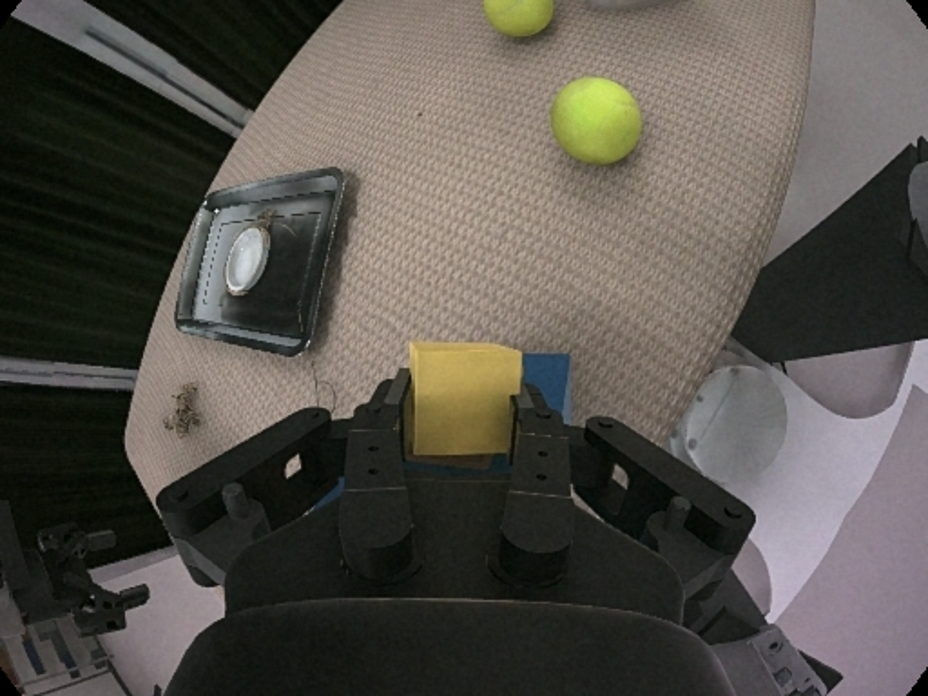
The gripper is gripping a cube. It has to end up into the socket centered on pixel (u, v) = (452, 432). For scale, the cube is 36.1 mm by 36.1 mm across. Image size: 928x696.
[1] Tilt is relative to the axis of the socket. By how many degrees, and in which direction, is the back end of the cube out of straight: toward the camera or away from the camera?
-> 18°, away from the camera
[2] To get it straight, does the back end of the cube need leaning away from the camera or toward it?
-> Toward the camera
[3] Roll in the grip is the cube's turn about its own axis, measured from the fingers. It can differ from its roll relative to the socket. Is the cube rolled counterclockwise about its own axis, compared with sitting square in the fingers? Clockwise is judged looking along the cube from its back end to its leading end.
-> Yes
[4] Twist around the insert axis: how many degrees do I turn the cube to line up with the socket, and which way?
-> 29°, clockwise
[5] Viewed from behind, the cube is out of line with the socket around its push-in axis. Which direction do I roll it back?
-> Clockwise
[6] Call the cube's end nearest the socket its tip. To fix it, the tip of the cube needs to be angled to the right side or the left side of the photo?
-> It needs to be angled to the right side.
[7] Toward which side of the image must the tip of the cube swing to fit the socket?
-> Right
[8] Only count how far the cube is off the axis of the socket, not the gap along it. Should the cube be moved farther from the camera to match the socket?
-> Yes
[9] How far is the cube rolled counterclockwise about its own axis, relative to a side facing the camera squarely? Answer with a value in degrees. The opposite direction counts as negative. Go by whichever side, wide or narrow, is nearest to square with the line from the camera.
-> 11
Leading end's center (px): [457, 438]
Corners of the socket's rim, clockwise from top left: [430, 408], [501, 412], [481, 463], [399, 453]
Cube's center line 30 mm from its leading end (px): [460, 362]
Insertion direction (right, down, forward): [0.13, 0.91, 0.39]
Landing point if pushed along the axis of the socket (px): [461, 462]
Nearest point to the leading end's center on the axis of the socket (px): [448, 410]
